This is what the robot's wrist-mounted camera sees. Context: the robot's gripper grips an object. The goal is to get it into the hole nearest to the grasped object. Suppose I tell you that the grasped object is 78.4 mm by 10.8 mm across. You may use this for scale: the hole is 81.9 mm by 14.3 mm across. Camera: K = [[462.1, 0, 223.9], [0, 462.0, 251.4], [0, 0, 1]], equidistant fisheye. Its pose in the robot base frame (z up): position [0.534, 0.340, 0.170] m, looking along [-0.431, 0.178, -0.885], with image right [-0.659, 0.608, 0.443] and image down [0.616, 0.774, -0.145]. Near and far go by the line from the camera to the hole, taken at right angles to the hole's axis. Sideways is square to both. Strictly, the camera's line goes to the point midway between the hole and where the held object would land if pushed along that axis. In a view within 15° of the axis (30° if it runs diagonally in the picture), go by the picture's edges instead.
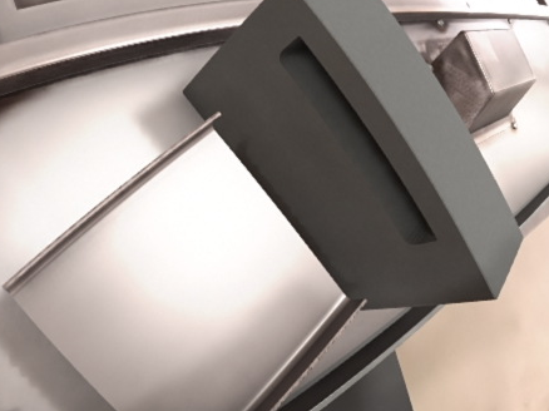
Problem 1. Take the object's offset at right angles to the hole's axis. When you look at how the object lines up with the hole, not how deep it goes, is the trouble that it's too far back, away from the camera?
Yes
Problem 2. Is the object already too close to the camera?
No
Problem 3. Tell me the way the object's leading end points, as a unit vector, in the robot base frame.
[-1.00, -0.02, 0.07]
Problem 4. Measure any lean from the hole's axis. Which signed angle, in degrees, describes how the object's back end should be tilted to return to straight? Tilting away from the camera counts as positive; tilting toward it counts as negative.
-4°
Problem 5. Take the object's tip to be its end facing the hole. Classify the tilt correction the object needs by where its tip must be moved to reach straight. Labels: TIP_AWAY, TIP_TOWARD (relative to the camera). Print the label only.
TIP_AWAY
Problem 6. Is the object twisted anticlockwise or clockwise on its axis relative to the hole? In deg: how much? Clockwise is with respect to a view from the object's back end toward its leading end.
2° anticlockwise
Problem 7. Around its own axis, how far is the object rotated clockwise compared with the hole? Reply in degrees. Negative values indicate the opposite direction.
-2
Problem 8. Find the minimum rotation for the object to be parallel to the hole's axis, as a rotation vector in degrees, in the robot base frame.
[0, -4, -1]
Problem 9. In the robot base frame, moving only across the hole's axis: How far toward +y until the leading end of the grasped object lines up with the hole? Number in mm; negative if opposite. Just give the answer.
-2.9
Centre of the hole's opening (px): (360, 147)
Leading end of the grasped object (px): (289, 213)
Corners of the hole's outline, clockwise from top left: (275, 56), (299, 35), (437, 240), (407, 246)
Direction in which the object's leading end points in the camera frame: [0.68, -0.64, 0.36]
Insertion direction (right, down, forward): [0.66, -0.62, 0.43]
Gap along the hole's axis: 28.4 mm
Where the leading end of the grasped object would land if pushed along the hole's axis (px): (335, 167)
